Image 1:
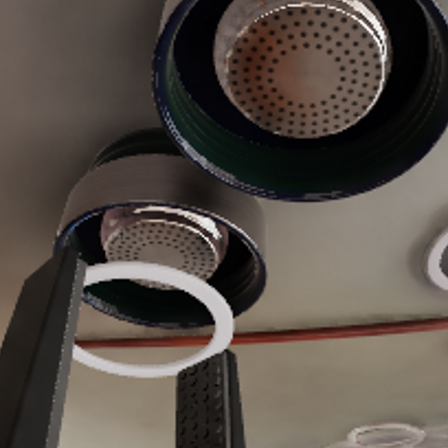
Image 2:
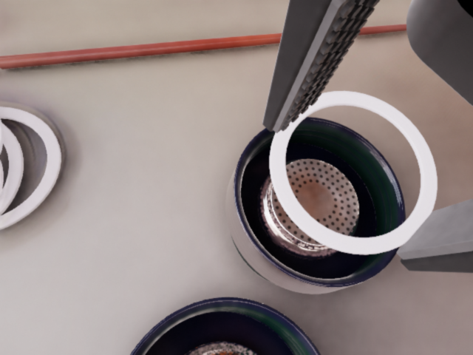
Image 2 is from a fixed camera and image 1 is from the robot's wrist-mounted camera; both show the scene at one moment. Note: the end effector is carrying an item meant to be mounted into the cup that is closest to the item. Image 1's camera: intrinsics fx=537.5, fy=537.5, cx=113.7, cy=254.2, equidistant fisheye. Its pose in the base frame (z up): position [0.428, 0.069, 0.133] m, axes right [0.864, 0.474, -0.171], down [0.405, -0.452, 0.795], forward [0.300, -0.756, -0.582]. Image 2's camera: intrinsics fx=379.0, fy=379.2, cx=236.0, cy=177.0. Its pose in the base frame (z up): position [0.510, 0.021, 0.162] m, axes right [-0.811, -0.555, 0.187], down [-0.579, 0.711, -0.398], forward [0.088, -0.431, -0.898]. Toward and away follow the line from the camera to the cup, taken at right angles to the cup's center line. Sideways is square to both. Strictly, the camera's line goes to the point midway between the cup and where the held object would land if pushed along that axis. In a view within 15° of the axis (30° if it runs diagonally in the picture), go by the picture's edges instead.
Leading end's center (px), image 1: [136, 324]
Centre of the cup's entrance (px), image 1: [158, 276]
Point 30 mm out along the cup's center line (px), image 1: [144, 362]
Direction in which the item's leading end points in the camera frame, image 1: [0.10, -0.74, 0.66]
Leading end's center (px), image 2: [353, 168]
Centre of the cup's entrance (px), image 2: [322, 194]
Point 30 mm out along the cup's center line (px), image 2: [361, 158]
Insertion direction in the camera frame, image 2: [-0.19, 0.40, 0.90]
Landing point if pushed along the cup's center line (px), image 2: [333, 186]
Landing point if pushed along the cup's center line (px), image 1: [144, 281]
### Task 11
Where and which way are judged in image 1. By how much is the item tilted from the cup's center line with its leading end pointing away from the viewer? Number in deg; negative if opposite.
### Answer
6
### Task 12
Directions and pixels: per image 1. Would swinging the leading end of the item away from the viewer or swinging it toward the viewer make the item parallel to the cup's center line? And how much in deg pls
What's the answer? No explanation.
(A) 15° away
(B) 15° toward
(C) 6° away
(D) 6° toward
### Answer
D
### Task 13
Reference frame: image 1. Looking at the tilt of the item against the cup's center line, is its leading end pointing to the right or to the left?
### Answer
Left
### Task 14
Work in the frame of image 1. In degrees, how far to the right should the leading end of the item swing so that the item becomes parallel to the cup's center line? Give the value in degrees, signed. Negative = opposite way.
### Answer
4
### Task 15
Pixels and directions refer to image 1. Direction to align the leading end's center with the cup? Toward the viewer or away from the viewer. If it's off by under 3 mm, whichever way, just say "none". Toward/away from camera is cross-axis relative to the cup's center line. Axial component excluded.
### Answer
Toward
